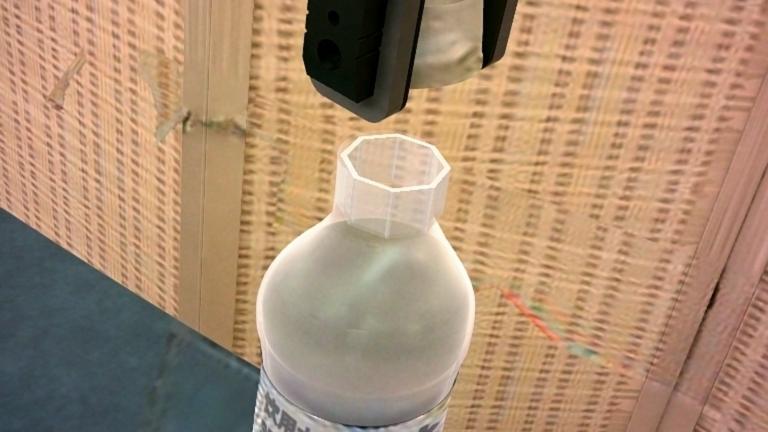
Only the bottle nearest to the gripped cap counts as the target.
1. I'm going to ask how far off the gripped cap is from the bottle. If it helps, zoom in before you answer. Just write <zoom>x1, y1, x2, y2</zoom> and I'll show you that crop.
<zoom>280, 0, 520, 240</zoom>
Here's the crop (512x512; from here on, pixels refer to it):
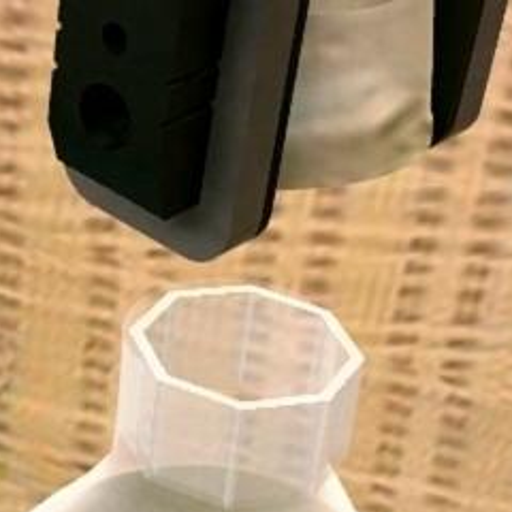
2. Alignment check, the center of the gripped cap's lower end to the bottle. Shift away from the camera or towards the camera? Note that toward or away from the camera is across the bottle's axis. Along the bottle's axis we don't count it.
Towards
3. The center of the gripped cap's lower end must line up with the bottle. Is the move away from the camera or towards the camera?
Towards
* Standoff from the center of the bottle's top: 24.8 mm
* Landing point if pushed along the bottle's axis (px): [251, 333]
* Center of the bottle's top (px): [246, 344]
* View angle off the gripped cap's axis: 70°
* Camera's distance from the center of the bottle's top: 22.8 cm
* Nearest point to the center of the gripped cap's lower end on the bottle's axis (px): [275, 142]
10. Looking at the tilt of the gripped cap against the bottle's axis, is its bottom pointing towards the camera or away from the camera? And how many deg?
5° towards
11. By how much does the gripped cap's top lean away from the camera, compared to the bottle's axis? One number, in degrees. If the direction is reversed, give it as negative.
5
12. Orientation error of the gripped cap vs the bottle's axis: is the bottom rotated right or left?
Right
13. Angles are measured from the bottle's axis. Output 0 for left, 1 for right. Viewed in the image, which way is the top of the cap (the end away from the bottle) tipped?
0
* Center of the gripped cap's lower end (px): [280, 133]
